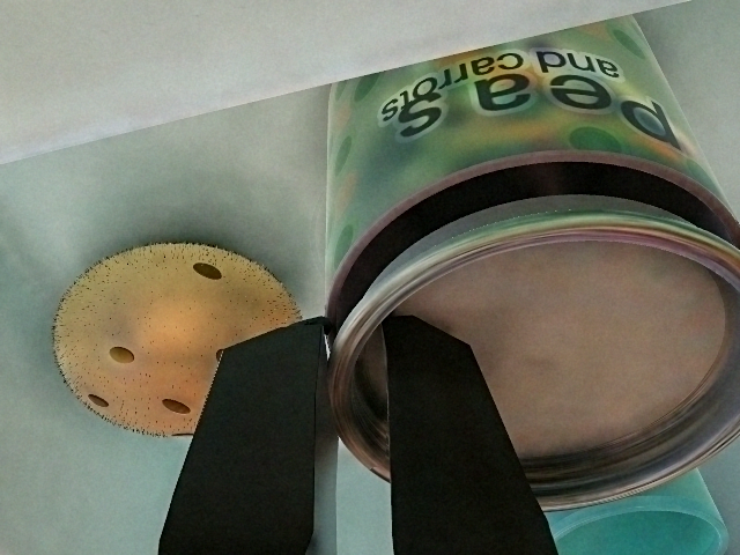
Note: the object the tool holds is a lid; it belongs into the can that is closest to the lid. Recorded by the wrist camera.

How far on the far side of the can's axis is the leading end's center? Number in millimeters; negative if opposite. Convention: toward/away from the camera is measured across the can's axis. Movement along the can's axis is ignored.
3.6
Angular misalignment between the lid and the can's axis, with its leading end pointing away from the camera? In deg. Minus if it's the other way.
1.0
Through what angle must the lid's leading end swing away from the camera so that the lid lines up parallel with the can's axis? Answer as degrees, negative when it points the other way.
-1.0
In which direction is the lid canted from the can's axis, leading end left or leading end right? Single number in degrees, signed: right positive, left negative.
0.1
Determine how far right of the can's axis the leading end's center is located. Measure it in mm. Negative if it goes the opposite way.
0.3
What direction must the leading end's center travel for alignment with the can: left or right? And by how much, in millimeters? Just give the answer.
0.3 mm left
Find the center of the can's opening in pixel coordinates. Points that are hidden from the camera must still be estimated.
[534, 323]
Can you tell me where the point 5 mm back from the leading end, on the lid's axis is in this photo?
[547, 371]
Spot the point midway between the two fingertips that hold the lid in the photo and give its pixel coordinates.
[360, 373]
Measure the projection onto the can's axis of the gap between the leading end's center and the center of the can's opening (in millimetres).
1.7
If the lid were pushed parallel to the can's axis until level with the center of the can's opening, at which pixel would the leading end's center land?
[540, 337]
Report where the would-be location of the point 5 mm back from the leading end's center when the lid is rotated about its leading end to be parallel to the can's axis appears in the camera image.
[547, 372]
